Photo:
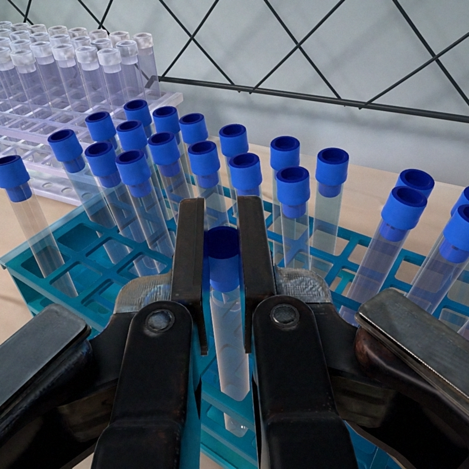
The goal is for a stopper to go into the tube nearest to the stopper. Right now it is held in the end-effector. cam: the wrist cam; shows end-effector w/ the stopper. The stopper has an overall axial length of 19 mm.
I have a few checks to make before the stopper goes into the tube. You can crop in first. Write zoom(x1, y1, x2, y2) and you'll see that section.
zoom(150, 200, 280, 330)
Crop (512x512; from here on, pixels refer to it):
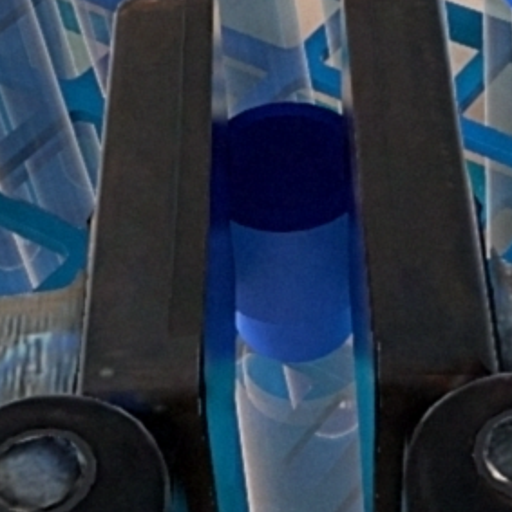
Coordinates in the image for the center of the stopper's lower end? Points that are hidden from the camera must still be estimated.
[297, 319]
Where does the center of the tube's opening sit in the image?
[304, 353]
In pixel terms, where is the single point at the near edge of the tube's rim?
[308, 401]
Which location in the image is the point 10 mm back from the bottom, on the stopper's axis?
[291, 240]
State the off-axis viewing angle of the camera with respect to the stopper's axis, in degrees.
37°
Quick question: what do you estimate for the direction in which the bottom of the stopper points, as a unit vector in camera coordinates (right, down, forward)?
[0.03, 0.69, 0.73]
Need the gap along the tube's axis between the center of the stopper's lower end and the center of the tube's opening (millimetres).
1 mm
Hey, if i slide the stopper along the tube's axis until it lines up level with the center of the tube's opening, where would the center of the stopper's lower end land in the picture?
[298, 329]
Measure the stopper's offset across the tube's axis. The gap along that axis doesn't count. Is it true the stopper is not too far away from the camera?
No
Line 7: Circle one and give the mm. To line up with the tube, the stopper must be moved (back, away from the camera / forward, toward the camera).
Forward, toward the camera, 3 mm
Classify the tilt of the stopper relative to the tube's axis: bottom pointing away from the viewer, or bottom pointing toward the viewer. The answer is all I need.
away
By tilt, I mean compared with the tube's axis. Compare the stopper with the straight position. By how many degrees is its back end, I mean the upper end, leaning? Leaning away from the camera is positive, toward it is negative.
-6°
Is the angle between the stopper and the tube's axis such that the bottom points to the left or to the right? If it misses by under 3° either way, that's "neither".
neither
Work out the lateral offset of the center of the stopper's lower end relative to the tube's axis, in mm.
3 mm
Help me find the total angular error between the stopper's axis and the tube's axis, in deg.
6°
